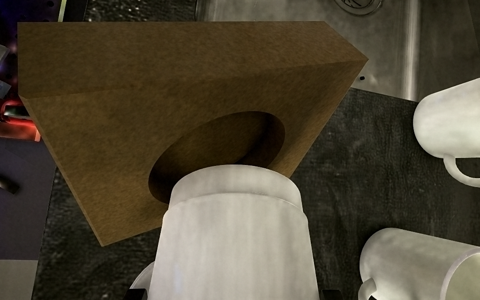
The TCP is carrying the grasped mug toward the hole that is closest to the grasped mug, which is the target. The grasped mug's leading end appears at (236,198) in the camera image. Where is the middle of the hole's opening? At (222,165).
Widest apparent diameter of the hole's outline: 149 px
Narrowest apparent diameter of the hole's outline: 73 px
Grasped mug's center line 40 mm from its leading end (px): (234,282)
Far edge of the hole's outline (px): (234,190)
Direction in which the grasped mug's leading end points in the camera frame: [0.01, -0.79, 0.61]
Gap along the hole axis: 15.3 mm
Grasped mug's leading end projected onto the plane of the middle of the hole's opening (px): (224,175)
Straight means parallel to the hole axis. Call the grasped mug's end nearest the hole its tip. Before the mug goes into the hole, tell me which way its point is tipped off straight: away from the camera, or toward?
Away
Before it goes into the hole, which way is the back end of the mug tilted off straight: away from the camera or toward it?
The back end is tilted 10° toward the camera.
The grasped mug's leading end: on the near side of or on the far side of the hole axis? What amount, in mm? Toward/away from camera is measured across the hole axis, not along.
Far side, 11.5 mm
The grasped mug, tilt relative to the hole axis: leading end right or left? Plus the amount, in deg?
Right, 25°
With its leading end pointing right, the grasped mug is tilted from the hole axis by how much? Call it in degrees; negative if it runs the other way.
25
